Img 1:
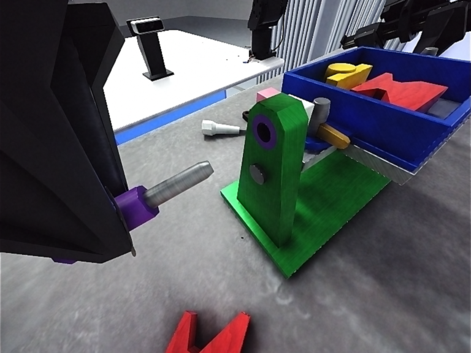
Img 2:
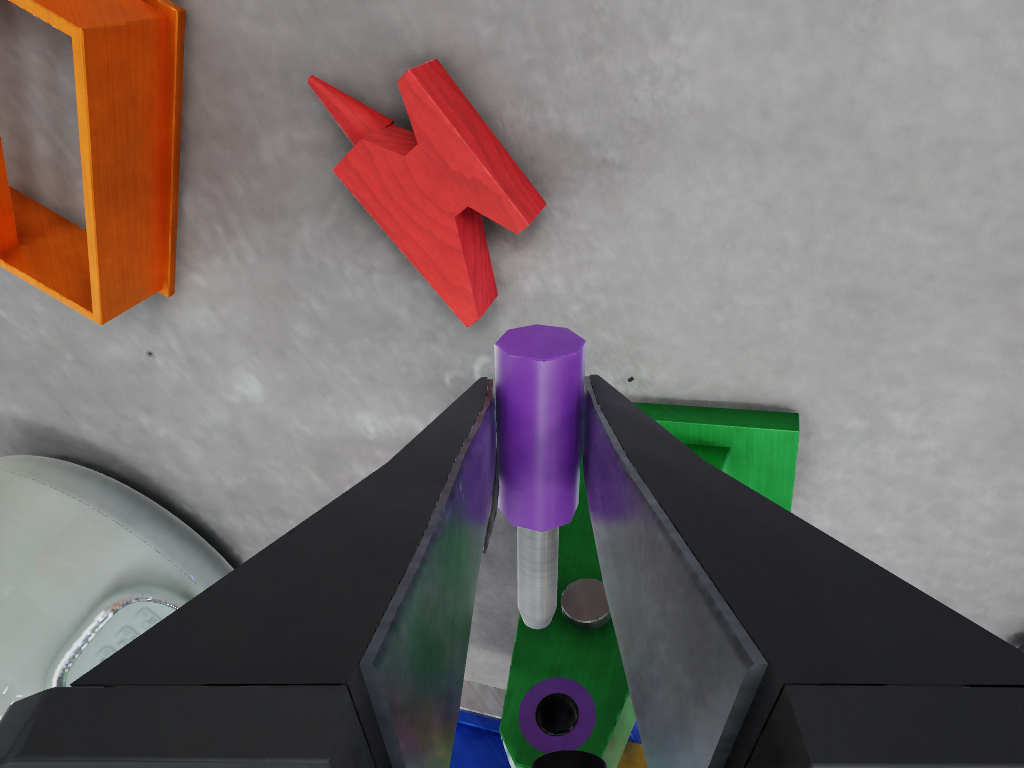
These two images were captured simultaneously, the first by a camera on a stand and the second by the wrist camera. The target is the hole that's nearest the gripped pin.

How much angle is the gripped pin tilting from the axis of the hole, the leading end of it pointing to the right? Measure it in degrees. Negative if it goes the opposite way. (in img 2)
-10.4
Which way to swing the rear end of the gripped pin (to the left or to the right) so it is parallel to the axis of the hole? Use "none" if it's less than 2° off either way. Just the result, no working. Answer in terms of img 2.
left
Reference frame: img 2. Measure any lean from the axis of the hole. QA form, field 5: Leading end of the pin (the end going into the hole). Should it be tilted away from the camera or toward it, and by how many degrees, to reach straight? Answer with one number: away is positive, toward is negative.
4.0°
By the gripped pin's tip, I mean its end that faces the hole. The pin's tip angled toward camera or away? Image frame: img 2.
toward
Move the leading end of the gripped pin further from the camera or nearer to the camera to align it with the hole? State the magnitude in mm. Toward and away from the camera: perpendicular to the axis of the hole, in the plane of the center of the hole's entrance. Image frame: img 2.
nearer, 3 mm
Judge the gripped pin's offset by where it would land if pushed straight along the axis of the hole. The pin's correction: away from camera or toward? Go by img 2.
Toward the camera.
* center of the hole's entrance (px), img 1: [263, 132]
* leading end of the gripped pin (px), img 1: [211, 166]
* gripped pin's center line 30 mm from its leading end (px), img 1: [146, 201]
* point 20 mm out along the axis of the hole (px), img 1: [230, 149]
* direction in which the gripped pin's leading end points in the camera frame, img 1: [0.86, -0.49, 0.15]
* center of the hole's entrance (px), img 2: [557, 714]
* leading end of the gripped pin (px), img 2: [537, 618]
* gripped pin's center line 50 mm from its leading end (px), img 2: [539, 409]
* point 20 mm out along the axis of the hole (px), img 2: [544, 662]
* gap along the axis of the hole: 31 mm
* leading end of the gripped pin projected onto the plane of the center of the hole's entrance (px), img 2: [557, 702]
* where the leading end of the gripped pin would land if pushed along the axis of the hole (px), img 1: [264, 137]
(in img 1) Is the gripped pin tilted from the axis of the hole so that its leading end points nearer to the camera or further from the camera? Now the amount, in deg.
nearer, 11.1°
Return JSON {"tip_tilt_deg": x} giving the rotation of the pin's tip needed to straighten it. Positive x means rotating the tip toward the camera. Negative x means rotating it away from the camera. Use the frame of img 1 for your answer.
{"tip_tilt_deg": -11.1}
